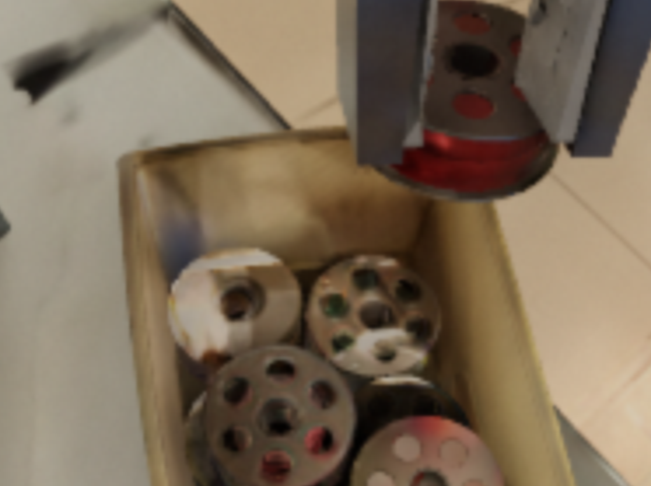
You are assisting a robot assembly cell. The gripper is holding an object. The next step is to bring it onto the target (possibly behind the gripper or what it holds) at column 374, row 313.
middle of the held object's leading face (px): (456, 127)
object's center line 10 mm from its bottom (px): (471, 67)
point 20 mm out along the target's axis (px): (386, 259)
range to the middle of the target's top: 16.4 cm
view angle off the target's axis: 28°
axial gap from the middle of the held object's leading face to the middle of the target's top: 62 mm
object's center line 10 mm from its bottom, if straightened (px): (473, 74)
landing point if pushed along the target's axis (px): (391, 339)

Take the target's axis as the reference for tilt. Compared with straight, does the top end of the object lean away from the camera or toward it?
away

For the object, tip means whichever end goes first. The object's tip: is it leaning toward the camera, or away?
toward

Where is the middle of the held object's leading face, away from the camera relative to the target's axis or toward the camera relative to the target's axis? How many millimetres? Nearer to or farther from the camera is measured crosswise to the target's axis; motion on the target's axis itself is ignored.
toward, 5 mm

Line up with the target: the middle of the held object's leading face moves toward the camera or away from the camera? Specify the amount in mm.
away, 5 mm

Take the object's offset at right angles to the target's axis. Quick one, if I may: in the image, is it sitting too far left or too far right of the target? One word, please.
right

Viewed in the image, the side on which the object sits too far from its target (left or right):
Right
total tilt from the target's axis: 8°
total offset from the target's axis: 6 mm
